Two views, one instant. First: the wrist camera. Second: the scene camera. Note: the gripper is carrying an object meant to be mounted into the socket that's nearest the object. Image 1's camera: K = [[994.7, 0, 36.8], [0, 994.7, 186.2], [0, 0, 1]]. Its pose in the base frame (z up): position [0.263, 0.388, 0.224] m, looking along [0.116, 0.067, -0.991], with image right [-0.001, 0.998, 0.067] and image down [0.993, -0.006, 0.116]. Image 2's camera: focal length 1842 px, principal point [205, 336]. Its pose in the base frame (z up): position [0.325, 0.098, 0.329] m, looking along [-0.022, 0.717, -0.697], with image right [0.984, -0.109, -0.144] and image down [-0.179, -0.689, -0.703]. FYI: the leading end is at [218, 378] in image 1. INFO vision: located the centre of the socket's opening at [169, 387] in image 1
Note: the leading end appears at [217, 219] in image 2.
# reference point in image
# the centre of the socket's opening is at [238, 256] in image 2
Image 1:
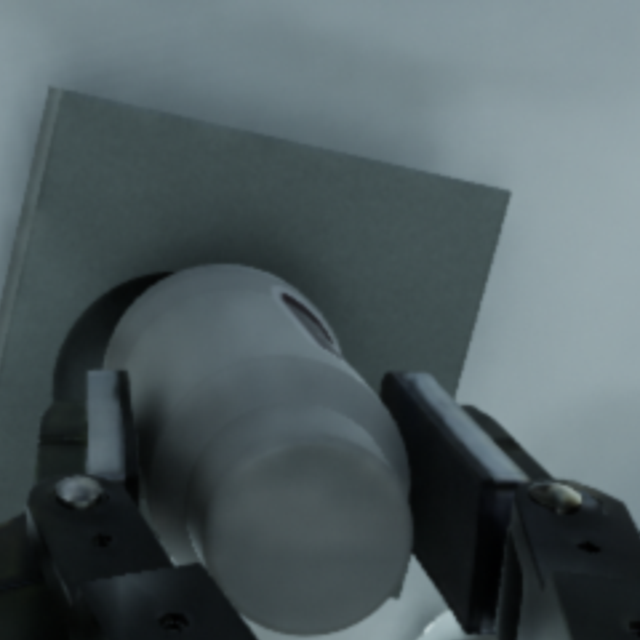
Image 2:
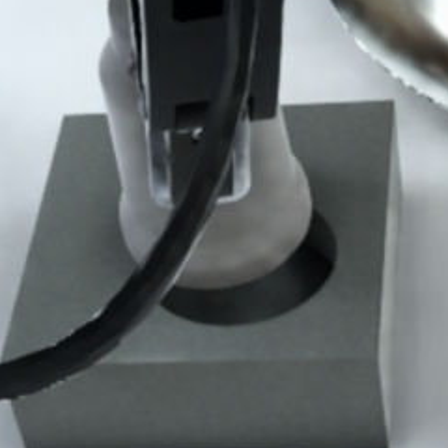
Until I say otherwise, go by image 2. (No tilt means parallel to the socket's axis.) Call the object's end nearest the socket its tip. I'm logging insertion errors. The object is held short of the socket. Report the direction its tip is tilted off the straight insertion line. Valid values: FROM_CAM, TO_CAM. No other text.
FROM_CAM
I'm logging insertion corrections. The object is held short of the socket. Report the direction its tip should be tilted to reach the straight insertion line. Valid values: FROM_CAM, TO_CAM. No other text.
TO_CAM
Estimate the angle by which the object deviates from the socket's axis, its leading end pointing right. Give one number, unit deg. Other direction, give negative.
2
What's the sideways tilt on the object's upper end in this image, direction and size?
Left, 2°
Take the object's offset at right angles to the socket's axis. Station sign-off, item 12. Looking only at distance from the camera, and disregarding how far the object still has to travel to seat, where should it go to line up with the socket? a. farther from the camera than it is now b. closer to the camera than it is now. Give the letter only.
b
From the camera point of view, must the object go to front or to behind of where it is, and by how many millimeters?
To front, 8.6 mm
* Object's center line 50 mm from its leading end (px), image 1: [269, 475]
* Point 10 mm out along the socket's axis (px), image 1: [179, 404]
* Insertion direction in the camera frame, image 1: [-0.07, -0.12, 0.99]
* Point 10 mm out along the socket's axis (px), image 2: [233, 225]
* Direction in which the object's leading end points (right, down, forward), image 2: [0.16, 0.62, 0.76]
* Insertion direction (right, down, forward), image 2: [0.14, 0.70, 0.70]
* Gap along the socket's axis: 5.3 mm
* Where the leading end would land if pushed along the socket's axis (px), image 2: [220, 235]
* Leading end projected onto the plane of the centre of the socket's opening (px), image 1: [212, 370]
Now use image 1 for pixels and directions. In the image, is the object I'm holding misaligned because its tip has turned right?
Yes
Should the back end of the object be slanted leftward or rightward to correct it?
It should be slanted rightward.
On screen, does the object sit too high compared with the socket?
Yes
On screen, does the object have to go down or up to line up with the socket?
Down
